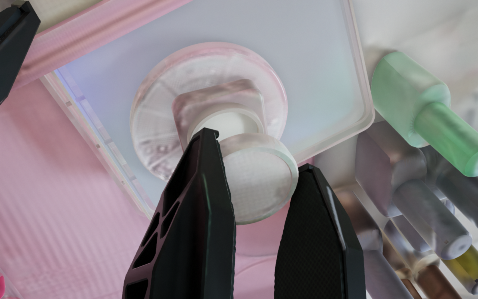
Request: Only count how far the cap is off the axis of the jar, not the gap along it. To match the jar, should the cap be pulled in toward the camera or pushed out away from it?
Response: Pushed out
